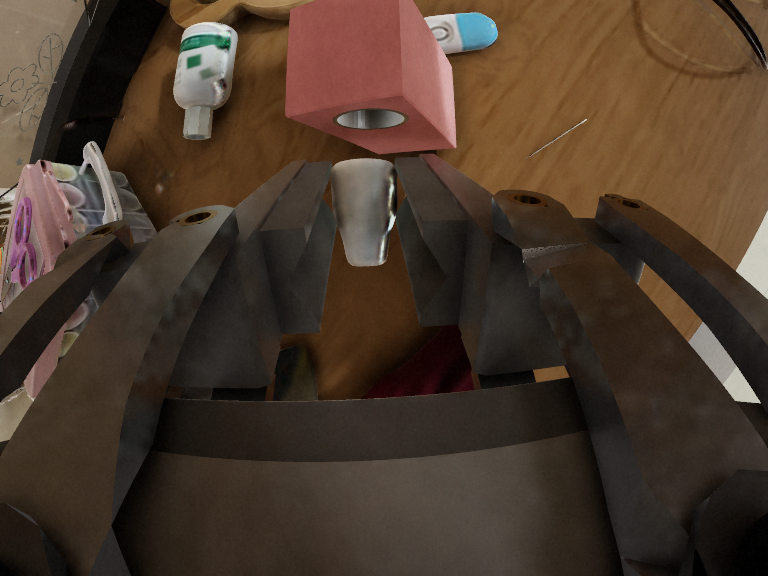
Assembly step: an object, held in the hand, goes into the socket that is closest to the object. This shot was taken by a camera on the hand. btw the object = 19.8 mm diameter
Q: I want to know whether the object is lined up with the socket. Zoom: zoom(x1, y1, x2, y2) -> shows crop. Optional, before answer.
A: zoom(230, 60, 480, 310)
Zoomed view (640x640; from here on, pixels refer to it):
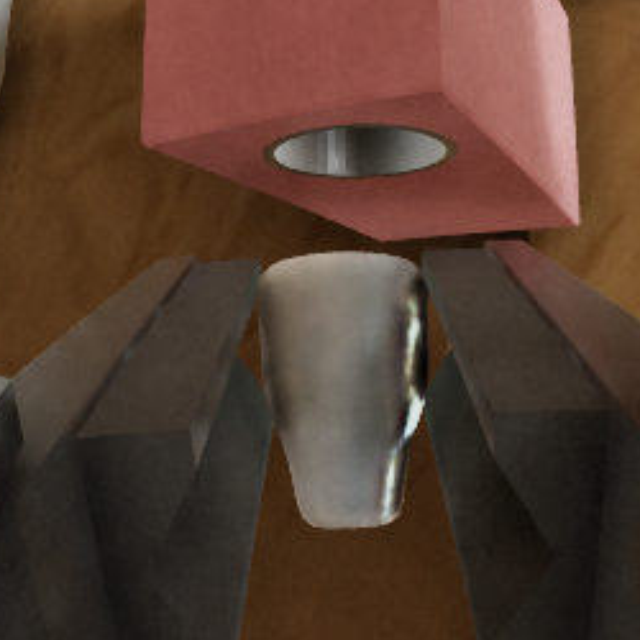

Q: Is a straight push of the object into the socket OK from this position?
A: No. Tilt the object's tail end 4° away from the viewer, pivoting on its leading end. Move the object 2.5 mm to the right and 2.3 mm away from the viewer. Then guide it straight in.

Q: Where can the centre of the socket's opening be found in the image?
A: x=360, y=153

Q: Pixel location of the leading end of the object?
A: x=341, y=268

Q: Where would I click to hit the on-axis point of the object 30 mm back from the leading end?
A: x=347, y=524

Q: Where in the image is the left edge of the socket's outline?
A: x=274, y=156

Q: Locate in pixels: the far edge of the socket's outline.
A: x=360, y=175

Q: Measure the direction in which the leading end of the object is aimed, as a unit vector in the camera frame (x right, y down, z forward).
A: [-0.02, -0.99, -0.10]

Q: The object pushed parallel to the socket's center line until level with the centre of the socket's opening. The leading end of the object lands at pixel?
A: x=339, y=148
